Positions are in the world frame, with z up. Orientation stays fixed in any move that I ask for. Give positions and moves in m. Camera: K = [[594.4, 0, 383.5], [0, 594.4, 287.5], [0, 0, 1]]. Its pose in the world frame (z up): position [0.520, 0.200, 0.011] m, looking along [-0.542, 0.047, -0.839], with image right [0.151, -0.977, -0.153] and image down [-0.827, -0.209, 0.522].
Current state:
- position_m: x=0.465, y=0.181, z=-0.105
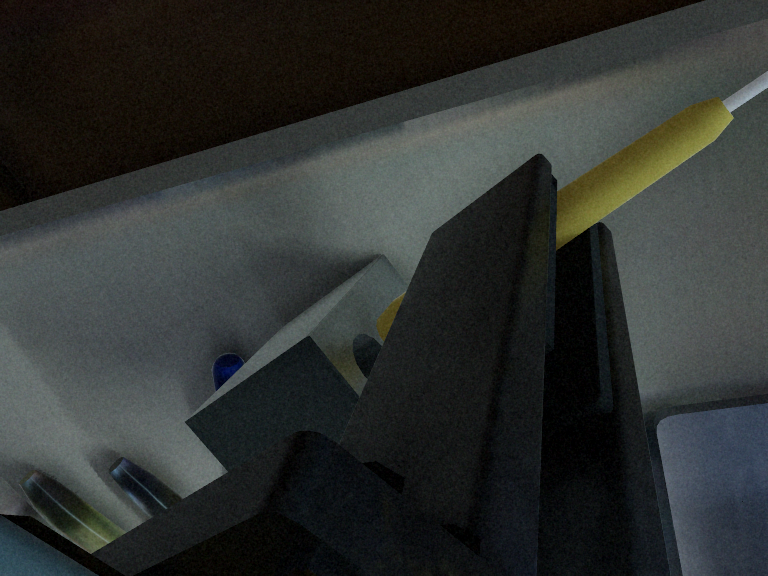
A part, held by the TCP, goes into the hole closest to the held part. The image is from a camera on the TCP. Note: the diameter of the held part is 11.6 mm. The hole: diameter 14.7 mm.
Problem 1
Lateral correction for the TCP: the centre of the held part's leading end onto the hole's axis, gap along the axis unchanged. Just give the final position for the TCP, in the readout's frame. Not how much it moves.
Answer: x=0.464, y=0.180, z=-0.100
